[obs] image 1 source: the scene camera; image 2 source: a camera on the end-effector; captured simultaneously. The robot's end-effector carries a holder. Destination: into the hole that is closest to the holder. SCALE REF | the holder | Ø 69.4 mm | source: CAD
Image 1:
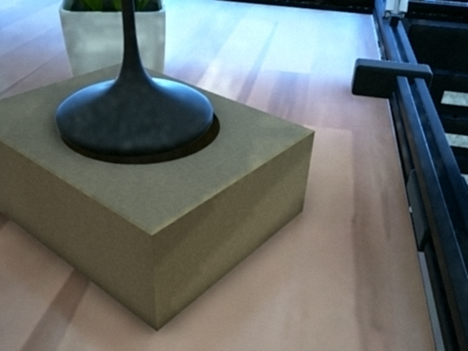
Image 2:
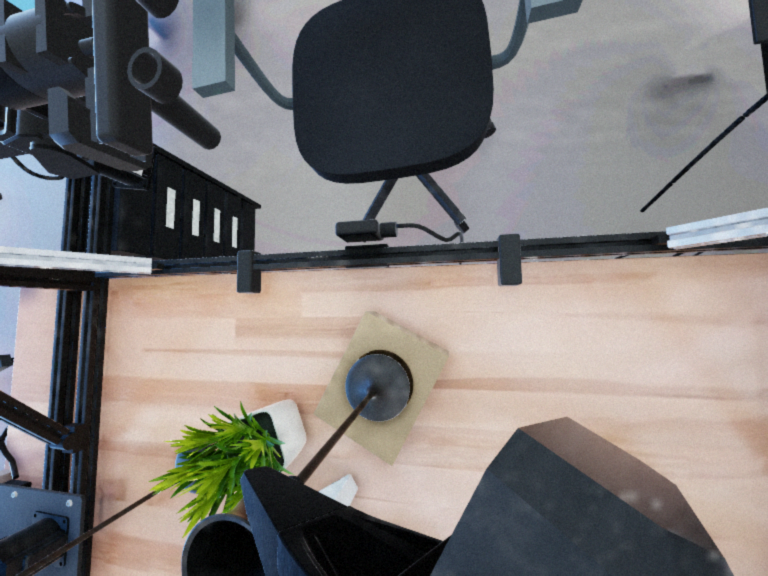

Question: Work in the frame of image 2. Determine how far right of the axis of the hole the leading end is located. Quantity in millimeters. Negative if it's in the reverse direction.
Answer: -3.1

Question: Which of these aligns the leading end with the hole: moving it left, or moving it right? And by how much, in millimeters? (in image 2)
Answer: right, 3.1 mm

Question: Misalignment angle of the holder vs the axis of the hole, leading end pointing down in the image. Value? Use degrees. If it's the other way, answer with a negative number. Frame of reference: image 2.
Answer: 0

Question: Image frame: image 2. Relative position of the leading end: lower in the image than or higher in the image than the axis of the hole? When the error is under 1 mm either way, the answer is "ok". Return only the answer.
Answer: lower

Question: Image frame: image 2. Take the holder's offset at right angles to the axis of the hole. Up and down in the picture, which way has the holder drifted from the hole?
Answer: Down

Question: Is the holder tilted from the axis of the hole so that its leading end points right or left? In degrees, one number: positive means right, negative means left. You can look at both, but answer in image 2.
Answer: -1

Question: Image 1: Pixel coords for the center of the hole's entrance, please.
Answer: [141, 124]

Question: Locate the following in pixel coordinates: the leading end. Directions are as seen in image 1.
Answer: [136, 118]

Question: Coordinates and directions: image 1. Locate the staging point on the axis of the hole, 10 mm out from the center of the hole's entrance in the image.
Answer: [140, 103]

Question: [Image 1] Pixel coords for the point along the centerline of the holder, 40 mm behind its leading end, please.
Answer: [129, 30]

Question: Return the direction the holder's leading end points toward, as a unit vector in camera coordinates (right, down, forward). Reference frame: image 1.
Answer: [-0.04, 0.83, 0.55]

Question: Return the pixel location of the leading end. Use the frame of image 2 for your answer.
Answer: [377, 386]

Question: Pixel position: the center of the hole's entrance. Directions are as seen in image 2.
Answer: [380, 383]

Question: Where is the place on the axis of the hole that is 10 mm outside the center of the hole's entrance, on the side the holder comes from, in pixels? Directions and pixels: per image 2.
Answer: [378, 385]

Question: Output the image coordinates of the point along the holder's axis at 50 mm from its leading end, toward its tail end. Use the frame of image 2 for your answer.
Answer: [366, 400]

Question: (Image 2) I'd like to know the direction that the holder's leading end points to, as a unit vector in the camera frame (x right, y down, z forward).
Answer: [0.18, 0.07, 0.98]

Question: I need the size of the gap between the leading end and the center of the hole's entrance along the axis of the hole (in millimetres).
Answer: 1.0 mm

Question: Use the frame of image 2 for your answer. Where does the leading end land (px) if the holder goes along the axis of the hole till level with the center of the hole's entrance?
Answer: [377, 386]

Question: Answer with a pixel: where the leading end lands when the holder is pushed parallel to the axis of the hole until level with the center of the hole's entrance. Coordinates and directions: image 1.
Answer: [136, 120]

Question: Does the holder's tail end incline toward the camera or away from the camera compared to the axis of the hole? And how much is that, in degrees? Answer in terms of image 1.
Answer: toward, 1°

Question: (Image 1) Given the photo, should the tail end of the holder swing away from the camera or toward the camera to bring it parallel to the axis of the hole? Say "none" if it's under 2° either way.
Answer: none
